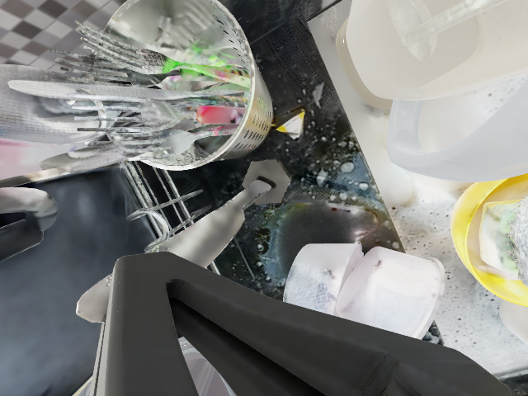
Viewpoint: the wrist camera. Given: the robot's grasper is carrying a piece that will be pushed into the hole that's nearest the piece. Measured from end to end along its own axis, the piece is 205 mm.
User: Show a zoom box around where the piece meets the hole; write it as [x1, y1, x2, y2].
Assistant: [230, 150, 330, 250]
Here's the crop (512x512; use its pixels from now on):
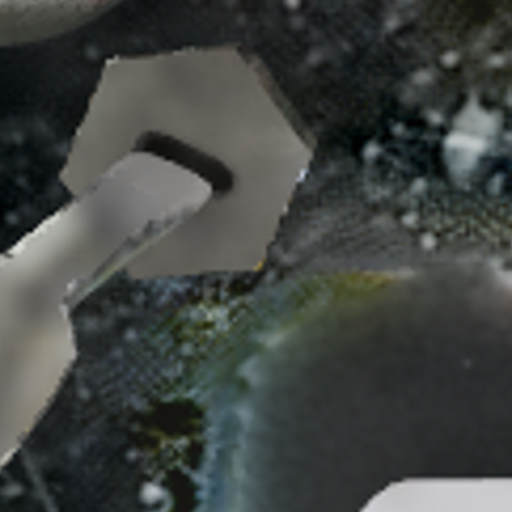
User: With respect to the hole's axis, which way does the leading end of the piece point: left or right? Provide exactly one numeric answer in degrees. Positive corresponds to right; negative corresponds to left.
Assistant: 0
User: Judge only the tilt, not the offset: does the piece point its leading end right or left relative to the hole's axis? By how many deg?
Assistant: 0 deg
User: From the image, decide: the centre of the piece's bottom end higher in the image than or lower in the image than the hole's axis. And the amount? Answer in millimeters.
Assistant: 1.4 mm higher
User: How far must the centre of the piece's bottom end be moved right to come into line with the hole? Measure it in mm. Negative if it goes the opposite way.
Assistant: -1.3
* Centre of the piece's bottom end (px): (176, 170)
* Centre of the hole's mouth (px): (183, 166)
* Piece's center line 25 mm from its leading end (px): (155, 188)
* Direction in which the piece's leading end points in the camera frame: [0.16, -0.20, 0.97]
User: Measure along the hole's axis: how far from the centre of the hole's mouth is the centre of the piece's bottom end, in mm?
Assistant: Unclear when looking along the axis: roughly 1 to 28 mm. A side view would help.
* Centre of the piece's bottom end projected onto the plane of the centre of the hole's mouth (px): (188, 160)
